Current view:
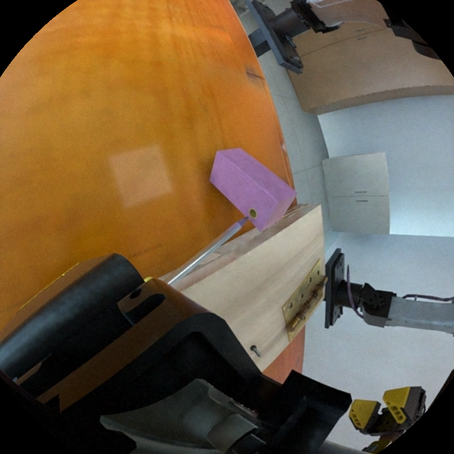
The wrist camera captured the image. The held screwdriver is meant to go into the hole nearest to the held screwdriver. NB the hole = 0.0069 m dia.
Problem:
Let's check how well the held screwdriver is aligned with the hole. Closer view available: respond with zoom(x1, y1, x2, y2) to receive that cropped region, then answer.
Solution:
zoom(200, 160, 300, 260)
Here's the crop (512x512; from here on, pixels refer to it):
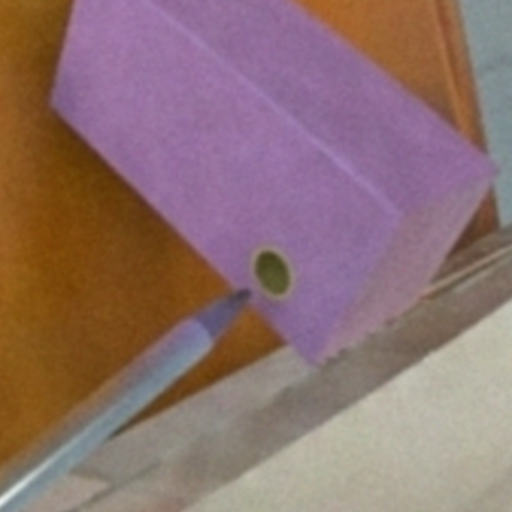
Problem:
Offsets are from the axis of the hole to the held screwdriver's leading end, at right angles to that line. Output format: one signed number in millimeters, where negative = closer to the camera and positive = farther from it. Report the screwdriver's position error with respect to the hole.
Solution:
3.4
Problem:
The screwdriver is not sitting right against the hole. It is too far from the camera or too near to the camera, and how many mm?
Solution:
Too far from the camera, by 3.4 mm.
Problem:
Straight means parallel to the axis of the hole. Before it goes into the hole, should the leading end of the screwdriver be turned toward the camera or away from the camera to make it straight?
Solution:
toward
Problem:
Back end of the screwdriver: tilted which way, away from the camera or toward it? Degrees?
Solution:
Toward the camera, 1.8°
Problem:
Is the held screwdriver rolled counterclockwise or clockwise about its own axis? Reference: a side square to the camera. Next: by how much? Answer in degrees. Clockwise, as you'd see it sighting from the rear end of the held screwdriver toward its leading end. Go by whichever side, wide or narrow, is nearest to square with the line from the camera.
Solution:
Hard to tell from this view: somewhere between 9.0 deg clockwise and 18.0 deg counterclockwise. I'd look again from closer, or from another side.
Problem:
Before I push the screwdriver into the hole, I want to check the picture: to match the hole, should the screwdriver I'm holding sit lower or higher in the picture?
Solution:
higher
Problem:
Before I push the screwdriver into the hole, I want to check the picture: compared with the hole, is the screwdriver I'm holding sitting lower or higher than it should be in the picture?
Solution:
lower
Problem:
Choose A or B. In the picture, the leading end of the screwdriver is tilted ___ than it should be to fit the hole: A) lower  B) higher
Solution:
B
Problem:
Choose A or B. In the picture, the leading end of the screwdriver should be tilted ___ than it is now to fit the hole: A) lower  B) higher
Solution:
A
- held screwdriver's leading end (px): (248, 292)
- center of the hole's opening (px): (272, 272)
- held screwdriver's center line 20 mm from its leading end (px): (164, 362)
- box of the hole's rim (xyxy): [254, 250, 290, 295]
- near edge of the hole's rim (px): (287, 265)
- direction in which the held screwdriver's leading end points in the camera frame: [0.64, -0.50, 0.58]
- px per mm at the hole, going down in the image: 6.8
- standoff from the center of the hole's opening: 2.9 mm
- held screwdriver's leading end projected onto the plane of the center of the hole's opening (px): (261, 286)
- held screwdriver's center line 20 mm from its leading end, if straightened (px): (148, 340)
